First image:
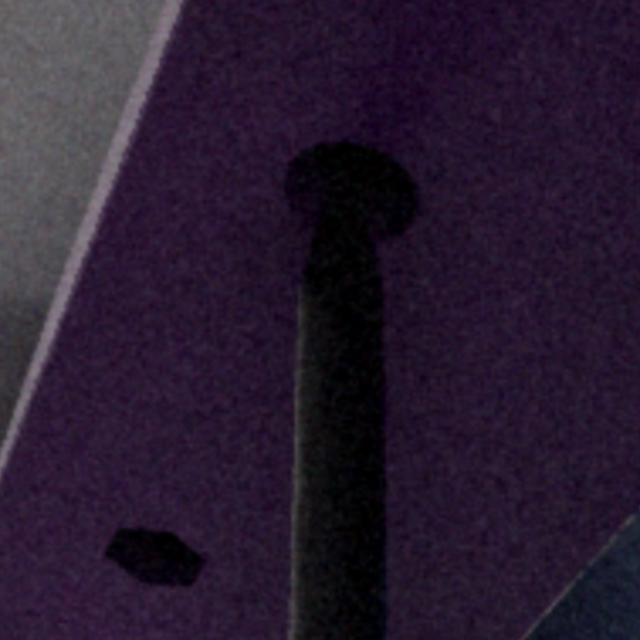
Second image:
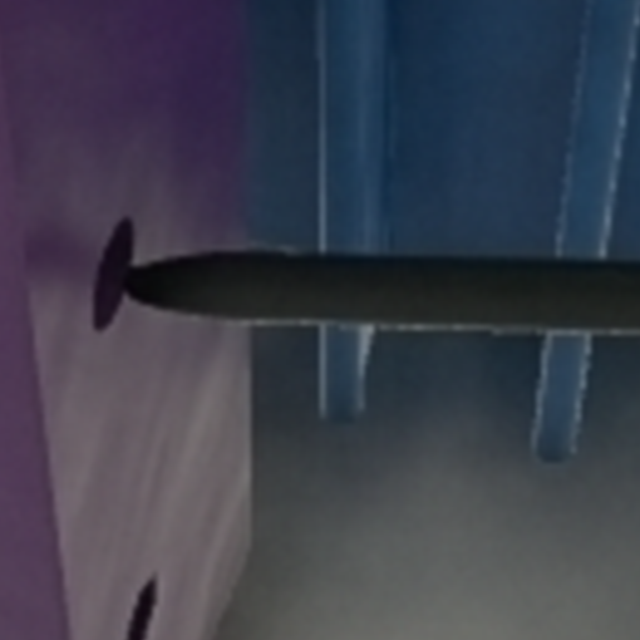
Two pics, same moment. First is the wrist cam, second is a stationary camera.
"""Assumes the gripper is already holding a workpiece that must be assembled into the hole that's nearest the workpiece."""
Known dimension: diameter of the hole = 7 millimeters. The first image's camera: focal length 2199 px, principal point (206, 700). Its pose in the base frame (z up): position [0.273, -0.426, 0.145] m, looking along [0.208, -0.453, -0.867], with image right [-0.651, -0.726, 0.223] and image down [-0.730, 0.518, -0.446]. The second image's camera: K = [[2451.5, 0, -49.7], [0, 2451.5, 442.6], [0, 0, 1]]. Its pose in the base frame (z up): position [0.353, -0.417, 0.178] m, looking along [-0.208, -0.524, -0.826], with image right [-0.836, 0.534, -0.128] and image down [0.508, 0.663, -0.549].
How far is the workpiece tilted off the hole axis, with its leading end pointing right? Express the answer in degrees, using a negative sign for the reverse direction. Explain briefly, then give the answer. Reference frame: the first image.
Leading end at (342, 206)
20 mm back along its center line: (339, 507)
If it were straight, that would be at (255, 527)
The difference has a component of 75.5 px right
At about 22.16 px/mm, that's 75.5 / 22.16 = 3.4 mm
Its back end leans asin(3.4 / 20) = 10° that way, so its leading end points left
Answer: -10

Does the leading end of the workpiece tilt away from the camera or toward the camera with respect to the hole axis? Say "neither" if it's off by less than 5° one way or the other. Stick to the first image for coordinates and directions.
away
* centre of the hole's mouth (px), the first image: (351, 194)
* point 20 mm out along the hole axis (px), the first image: (265, 513)
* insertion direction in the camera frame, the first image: [0.23, -0.84, 0.49]
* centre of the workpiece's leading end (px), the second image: (124, 283)
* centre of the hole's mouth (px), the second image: (113, 274)
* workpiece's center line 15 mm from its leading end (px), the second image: (377, 290)
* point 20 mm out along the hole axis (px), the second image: (445, 358)
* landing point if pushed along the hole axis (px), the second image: (112, 280)
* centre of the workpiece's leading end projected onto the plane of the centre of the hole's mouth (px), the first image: (345, 196)
